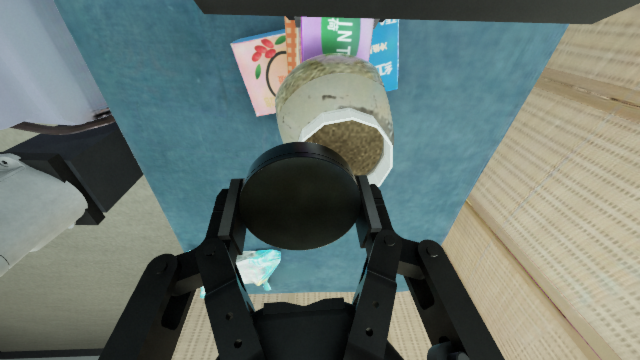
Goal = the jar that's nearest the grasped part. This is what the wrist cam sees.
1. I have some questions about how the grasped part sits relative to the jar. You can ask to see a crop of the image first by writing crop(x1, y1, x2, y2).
crop(150, 20, 490, 360)
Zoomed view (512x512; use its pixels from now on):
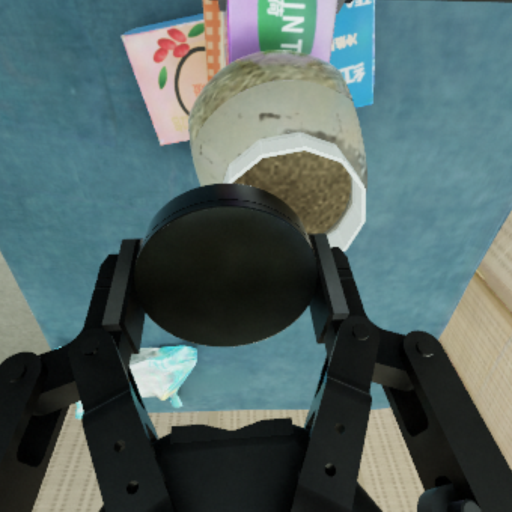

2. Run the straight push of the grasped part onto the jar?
No. Swing the grasped part's back end 3° left and 4° farther from the camera, pivoting on its leading end. Shift the grasped part 26.6 mm right and 11.9 mm closer to the camera. Then slide it straight on.

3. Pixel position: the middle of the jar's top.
(292, 218)

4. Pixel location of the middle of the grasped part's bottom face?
(227, 258)

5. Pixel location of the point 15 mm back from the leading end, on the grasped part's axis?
(228, 283)

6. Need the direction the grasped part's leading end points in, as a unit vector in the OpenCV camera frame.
[-0.09, -0.55, 0.83]

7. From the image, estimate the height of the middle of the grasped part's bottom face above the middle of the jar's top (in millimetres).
7.1 mm

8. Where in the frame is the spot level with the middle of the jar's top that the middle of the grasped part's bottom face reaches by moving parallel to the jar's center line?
(227, 247)
